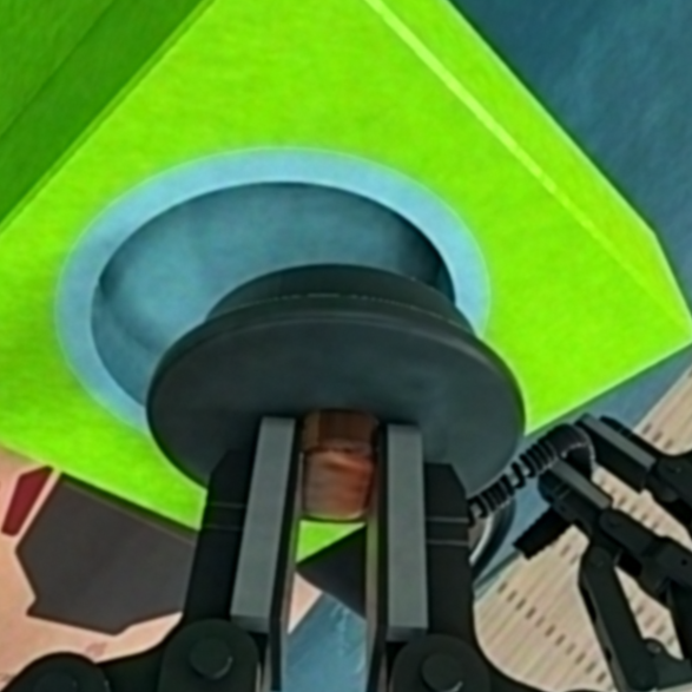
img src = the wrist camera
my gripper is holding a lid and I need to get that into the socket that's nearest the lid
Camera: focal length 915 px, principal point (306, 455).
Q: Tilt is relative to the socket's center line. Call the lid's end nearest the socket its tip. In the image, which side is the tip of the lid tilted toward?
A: Right
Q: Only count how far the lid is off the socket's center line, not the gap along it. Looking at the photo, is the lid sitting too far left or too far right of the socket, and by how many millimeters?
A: Too far right, 10 mm
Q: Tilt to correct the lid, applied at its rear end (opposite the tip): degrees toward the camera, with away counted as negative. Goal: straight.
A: 4°
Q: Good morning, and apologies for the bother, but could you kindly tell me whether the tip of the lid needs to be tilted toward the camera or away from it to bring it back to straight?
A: Away
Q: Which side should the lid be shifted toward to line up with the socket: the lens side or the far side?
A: the lens side
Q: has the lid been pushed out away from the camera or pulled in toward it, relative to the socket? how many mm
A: pushed out away from the camera, 4 mm
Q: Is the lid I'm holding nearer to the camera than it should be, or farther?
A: It's farther than it should be.
